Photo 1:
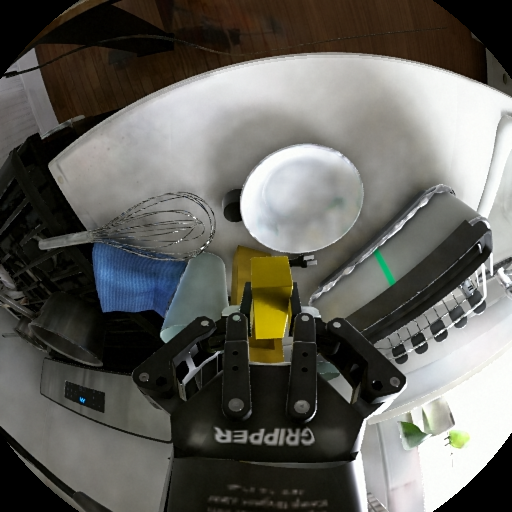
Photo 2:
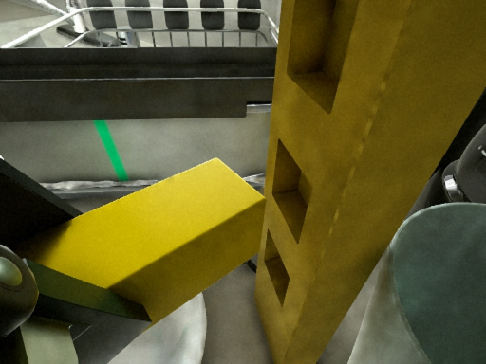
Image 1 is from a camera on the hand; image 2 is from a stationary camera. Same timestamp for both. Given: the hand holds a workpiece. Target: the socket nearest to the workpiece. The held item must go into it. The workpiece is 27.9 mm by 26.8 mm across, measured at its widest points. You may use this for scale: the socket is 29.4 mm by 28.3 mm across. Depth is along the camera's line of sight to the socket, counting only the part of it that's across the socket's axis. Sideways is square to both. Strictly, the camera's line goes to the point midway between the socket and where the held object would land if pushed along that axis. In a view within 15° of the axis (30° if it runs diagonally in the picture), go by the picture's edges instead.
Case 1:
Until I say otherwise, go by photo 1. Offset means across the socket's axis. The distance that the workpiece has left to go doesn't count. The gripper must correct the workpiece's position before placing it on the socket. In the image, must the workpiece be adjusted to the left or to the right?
To the right

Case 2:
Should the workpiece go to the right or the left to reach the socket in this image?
The right

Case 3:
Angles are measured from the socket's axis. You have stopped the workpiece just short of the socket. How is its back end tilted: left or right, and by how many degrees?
Left, 17°

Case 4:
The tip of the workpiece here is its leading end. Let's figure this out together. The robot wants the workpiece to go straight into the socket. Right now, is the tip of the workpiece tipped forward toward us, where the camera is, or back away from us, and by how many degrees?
Back away from us, 17 degrees.

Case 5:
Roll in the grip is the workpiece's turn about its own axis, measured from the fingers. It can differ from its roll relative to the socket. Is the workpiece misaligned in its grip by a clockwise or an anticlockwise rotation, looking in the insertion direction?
Anticlockwise
